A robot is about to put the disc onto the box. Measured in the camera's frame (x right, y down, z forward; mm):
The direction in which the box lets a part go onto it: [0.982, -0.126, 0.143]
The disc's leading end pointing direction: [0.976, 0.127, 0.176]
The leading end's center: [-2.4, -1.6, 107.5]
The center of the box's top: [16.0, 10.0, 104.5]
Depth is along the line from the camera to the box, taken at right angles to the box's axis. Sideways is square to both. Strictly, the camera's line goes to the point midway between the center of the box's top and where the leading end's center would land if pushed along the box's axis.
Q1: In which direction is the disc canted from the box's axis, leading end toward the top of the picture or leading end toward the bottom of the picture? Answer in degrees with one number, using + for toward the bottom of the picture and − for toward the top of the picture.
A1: 14

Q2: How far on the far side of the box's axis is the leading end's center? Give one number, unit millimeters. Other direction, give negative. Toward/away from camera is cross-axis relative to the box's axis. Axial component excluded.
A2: 5

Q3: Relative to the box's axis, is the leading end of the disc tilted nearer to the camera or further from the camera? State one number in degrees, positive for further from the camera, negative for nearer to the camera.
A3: 3

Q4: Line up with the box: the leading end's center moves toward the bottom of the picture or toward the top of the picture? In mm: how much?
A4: 14 mm down
